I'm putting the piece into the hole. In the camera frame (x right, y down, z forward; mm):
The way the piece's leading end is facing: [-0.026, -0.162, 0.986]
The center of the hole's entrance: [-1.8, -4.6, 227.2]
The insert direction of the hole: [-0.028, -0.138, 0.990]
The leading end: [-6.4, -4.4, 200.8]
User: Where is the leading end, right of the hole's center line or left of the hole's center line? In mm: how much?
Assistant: 5.4 mm left

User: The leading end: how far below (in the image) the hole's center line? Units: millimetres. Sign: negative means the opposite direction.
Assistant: -3.4

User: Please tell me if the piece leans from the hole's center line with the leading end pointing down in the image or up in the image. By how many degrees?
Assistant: 1° up
